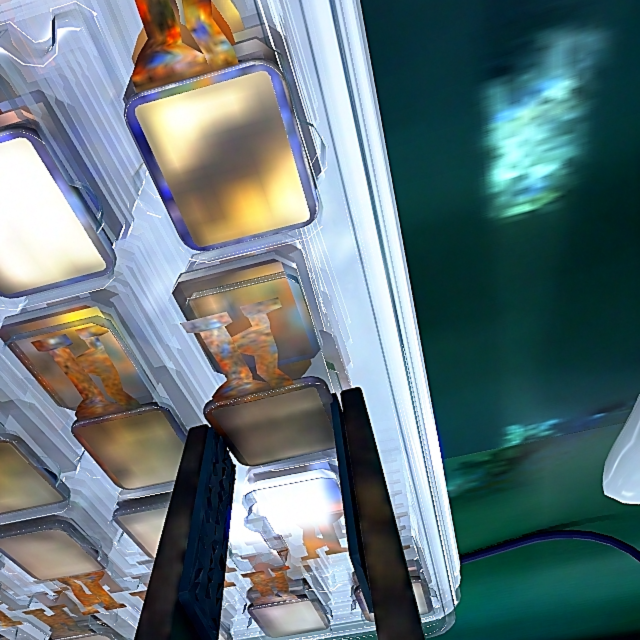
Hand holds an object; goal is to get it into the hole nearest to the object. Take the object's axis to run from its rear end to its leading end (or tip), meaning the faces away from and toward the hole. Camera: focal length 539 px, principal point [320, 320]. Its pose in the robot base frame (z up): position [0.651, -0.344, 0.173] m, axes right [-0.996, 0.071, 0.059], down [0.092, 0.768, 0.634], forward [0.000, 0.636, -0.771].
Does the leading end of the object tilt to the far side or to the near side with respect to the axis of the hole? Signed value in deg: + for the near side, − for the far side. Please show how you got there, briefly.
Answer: If it were straight, the object would be seen about 50° from end-on
It's seen about 59° from end-on
Its rear end leans 59 - 50 = 9° to the far side, so its leading end points to the near side
Answer: 9

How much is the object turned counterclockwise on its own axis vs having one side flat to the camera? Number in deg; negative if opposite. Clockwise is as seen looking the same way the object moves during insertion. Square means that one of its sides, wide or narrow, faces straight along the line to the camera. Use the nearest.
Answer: 13

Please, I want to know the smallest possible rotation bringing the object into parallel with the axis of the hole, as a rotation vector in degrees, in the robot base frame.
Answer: [9, 4, 0]

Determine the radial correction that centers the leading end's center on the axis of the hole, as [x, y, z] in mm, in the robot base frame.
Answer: [-0.5, -4.8, 0.0]

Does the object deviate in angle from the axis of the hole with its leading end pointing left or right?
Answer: Left

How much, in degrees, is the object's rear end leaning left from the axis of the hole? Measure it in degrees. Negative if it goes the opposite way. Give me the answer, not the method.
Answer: -5

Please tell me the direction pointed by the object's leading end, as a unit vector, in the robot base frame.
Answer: [0.06, -0.16, -0.98]

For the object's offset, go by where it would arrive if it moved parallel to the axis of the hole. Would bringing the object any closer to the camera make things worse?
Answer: No
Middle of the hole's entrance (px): [278, 388]
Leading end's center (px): [279, 421]
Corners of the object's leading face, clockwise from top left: [196, 401], [323, 371], [348, 438], [243, 462]
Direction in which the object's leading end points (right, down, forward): [-0.13, -0.74, 0.66]
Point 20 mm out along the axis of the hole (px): [278, 443]
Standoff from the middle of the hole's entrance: 8.5 mm
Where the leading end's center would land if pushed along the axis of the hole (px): [279, 399]
